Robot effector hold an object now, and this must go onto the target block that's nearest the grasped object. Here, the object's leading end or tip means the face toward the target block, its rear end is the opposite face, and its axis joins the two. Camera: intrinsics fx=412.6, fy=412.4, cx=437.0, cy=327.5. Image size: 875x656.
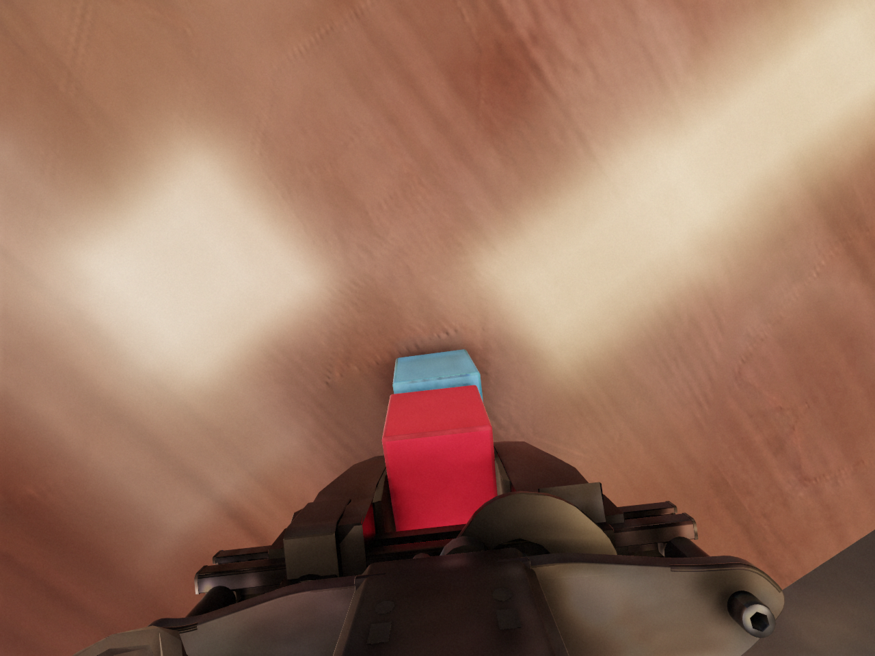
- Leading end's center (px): (443, 471)
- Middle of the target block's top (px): (447, 459)
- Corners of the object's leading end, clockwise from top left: (389, 394), (477, 384), (491, 541), (412, 551)
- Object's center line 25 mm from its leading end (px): (447, 523)
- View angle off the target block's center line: 31°
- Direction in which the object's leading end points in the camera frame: [-0.03, -0.24, 0.97]
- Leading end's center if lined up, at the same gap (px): (447, 461)
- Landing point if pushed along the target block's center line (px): (442, 469)
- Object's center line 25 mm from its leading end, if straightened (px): (450, 522)

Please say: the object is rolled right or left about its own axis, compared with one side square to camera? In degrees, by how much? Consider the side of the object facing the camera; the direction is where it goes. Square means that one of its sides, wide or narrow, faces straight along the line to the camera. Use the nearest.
Left, 2°

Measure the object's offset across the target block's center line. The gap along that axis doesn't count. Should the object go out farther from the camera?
No

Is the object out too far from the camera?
Yes

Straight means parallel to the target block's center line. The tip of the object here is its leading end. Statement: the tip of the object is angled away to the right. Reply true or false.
true

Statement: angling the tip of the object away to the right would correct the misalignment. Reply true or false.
false

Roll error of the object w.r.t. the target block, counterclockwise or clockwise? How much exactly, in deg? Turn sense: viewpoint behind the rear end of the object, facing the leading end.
Clockwise, 1°
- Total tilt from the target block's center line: 2°
